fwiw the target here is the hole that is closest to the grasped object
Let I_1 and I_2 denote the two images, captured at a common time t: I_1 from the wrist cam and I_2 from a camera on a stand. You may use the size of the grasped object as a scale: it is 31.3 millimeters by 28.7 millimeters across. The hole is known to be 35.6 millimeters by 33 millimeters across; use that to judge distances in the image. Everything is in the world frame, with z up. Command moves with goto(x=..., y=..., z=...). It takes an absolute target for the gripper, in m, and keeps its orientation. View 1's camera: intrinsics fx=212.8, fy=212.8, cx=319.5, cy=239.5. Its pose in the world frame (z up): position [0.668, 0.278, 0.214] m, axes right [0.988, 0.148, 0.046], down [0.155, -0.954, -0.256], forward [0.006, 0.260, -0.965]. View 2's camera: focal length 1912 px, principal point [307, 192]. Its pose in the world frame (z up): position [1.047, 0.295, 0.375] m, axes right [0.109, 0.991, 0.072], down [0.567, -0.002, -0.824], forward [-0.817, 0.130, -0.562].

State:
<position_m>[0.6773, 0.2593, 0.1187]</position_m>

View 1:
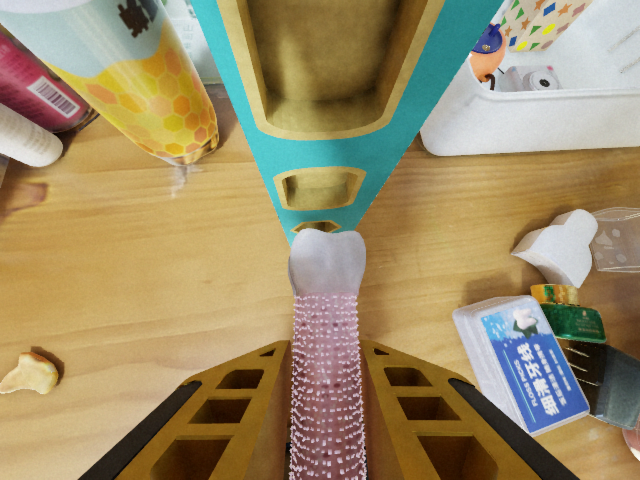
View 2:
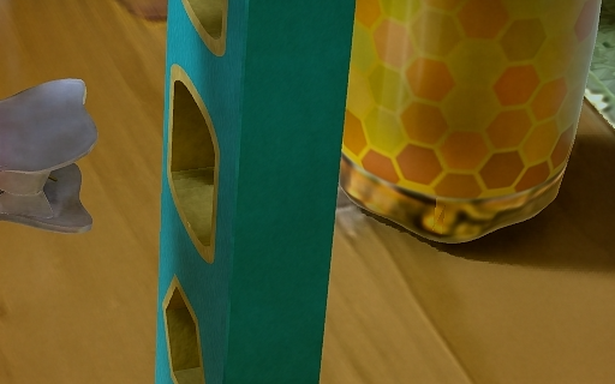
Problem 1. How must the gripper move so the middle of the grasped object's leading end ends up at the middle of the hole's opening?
goto(x=0.6721, y=0.2839, z=0.1128)
